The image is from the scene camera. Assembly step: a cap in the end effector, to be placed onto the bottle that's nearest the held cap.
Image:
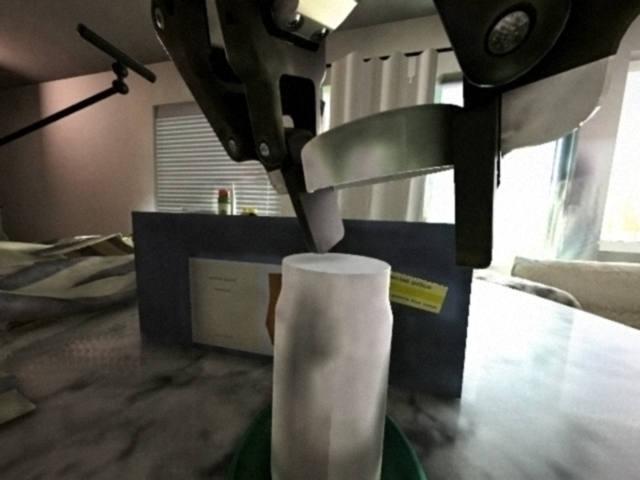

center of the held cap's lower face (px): (377, 181)
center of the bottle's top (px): (335, 260)
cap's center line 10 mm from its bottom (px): (375, 150)
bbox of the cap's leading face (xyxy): [307, 164, 467, 192]
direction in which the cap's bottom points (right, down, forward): [0.15, 0.97, 0.20]
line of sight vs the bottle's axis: 80°
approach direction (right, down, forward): [-0.05, 1.00, 0.08]
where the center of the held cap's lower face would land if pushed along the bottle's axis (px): (371, 267)

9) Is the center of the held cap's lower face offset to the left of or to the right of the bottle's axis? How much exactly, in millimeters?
14 mm right

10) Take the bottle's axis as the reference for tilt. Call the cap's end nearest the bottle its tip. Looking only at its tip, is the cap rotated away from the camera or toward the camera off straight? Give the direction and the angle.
Away from the camera, 9°

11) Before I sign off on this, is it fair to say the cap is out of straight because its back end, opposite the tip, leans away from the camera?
No

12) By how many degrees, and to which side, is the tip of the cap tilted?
10° to the right

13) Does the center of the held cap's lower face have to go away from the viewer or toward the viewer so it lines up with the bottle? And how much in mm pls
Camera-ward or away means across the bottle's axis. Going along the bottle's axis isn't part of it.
9 mm away

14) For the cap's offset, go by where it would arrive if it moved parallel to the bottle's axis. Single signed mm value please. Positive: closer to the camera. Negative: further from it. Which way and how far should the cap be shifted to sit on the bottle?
-9
